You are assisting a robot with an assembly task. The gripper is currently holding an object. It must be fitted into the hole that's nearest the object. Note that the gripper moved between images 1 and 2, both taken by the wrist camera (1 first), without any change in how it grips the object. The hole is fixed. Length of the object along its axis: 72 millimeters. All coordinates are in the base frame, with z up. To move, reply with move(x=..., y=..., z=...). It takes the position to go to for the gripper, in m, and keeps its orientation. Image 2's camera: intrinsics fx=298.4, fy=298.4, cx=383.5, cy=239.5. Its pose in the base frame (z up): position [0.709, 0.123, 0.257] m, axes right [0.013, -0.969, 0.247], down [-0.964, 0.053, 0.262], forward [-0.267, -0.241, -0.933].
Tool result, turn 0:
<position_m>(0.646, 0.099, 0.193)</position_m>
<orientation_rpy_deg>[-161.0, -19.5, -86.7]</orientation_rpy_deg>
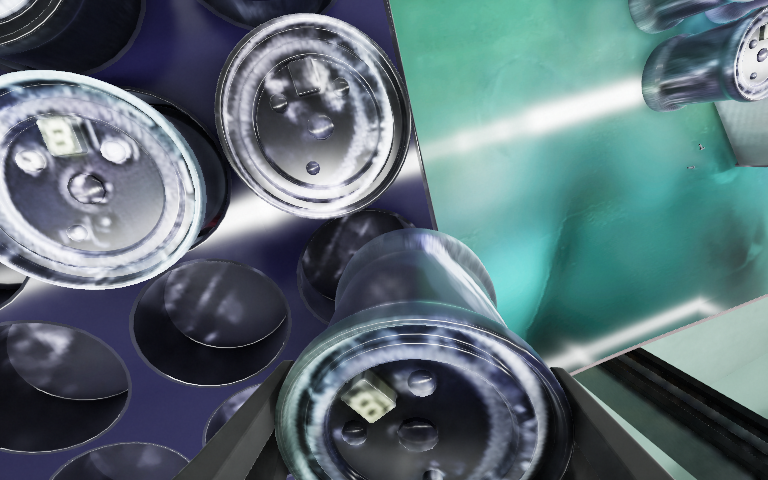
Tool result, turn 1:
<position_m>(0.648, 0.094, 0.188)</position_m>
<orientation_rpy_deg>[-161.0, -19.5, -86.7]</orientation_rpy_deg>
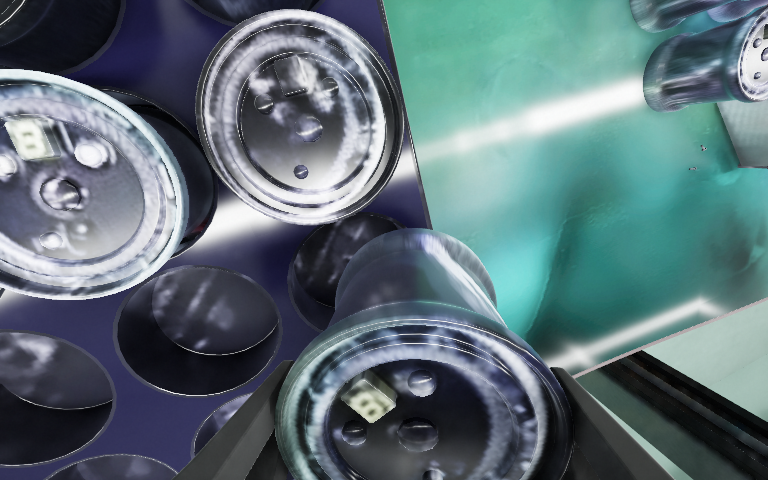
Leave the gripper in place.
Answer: move(x=0.648, y=0.094, z=0.188)
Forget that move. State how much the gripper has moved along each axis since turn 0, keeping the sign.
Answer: (0.002, -0.005, -0.005)
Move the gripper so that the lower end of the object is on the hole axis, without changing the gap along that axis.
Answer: move(x=0.647, y=0.114, z=0.188)
